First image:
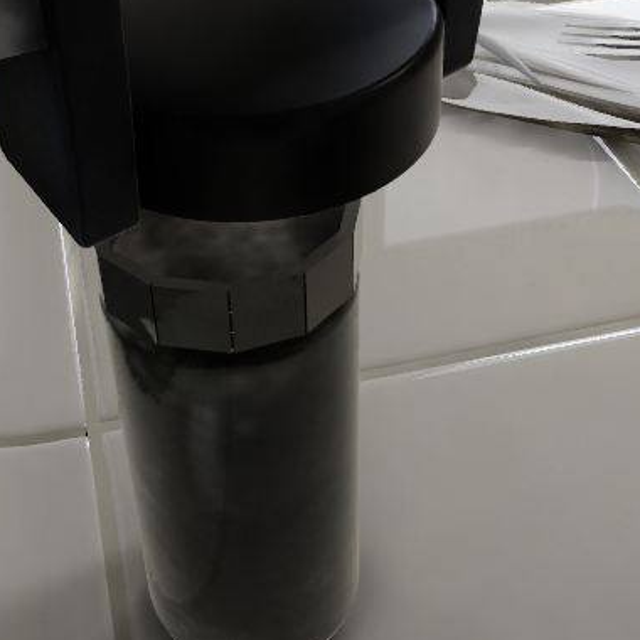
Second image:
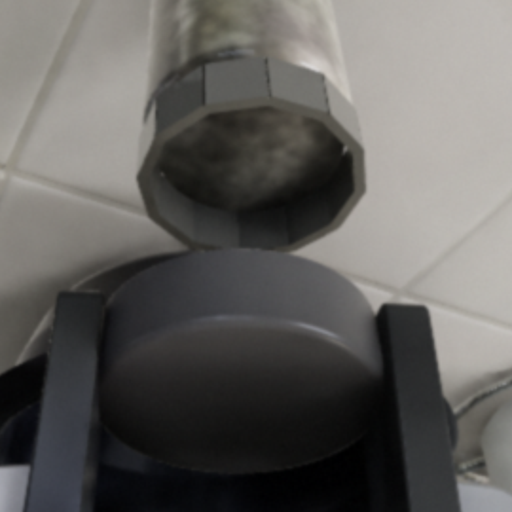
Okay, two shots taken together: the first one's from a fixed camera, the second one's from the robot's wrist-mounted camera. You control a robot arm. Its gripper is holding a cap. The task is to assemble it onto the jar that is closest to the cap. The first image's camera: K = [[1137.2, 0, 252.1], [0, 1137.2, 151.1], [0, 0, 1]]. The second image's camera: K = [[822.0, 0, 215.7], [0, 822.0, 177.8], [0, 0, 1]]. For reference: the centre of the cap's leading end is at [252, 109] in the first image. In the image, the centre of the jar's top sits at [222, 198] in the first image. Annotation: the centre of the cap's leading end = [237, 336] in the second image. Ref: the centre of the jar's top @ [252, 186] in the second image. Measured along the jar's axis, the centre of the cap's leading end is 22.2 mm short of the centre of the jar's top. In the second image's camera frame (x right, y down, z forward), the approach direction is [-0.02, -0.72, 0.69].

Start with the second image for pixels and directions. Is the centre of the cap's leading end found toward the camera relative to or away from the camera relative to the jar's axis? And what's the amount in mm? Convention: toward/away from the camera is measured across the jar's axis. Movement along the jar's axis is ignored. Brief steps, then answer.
The second image: leading end at [237, 336], jar at [252, 186]
The first image: leading end at [252, 109], jar at [222, 198]
Let g be the gap along the axis, d the offset away from the second image's camera, and s the offset to the right in the second image
s ≈ -3.9 mm
In the second image it looks 24.4 mm out along the axis: 0.73 g + 0.69 d + 0.01 s = 24.4
In the first image it looks 10.6 mm out along the axis: 0.8 g - 0.47 d + 0.38 s = 10.6
Solving: g = 22.1 mm, d = 12.0 mm
Answer: away, 12.0 mm
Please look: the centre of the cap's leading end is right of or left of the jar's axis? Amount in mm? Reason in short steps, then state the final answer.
Leading end at [237, 336], jar at [252, 186]
Gap along the axis ≈ 22.2 mm
Pushed straight on, it lands at [233, 232]
Its miss has a component of 21.8 px left
Scale that way ≈ 5.65 px/mm
Offset = 21.8 / 5.65 = 3.9 mm
Answer: left, 3.9 mm
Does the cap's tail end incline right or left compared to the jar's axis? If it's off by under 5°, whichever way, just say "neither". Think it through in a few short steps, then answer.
Leading end at [237, 336]
10 mm back along its center line: [238, 390]
If it were straight, that would be at [239, 391]
The difference has a component of 1.0 px left
At about 6.44 px/mm, that's 1.0 / 6.44 = 0.2 mm
Its tail end leans asin(0.2 / 10) = 1° that way, so its leading end points right
Answer: neither
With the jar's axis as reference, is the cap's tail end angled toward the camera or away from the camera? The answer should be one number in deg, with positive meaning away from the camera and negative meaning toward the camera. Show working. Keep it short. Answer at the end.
Leading end at [237, 336]
10 mm back along its center line: [238, 390]
If it were straight, that would be at [239, 391]
The difference has a component of 0.6 px toward the camera
At about 3.27 px/mm, that's 0.6 / 3.27 = 0.2 mm
Its tail end leans asin(0.2 / 10) = 1° that way, so its leading end points away from the camera
Answer: -1
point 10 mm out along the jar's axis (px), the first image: [217, 140]
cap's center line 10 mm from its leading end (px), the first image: [246, 37]
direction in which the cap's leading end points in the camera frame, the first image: [0.07, 0.82, 0.57]
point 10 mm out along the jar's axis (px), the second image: [255, 230]
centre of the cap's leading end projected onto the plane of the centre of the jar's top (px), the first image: [260, 249]
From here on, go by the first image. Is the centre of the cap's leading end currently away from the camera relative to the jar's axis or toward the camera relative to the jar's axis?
toward
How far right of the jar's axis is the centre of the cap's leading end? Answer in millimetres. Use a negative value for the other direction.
+4.8
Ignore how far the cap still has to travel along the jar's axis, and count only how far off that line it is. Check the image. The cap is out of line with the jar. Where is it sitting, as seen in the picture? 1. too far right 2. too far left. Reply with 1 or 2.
1
